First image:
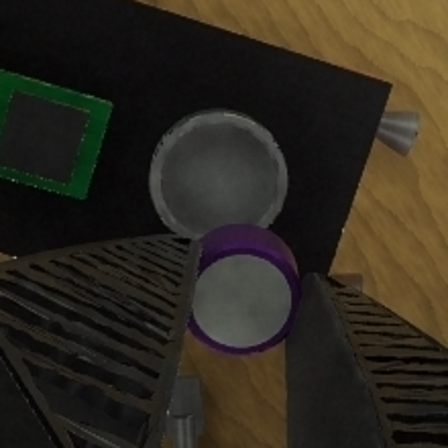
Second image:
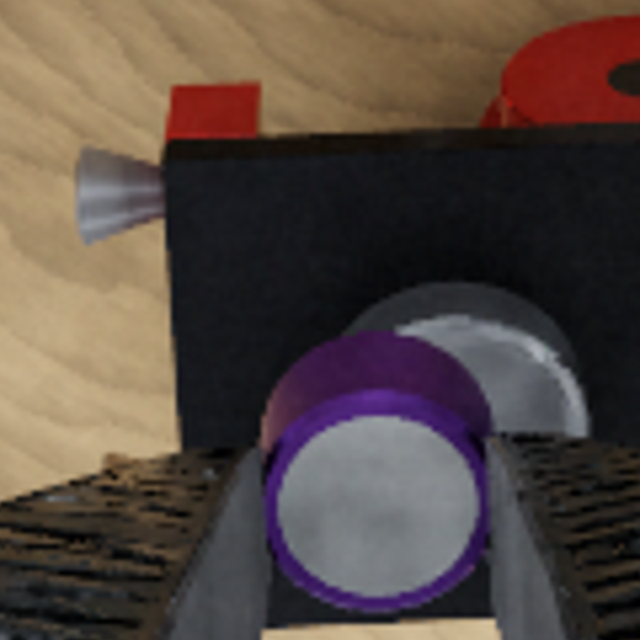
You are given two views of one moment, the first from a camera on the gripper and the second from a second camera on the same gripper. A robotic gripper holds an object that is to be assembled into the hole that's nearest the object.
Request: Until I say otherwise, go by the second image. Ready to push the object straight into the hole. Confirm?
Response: Not yet. Tilt the object's back end 5° away from the camera, pivoting on its leading end. Move the object 6 mm right and 11 mm away from the camera. Then guide it straight in.
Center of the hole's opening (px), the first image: (218, 181)
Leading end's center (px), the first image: (239, 277)
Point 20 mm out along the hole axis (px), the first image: (222, 207)
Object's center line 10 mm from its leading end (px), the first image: (241, 301)
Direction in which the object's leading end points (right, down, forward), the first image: [-0.08, -0.29, 0.95]
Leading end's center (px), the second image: (377, 434)
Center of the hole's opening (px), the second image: (454, 436)
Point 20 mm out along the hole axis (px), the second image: (465, 595)
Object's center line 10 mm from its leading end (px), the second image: (378, 506)
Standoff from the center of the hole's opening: 15 mm
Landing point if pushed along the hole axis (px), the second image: (376, 327)
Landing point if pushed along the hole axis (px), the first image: (235, 253)
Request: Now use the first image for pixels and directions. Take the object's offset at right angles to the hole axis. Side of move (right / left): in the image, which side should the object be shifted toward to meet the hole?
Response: Left
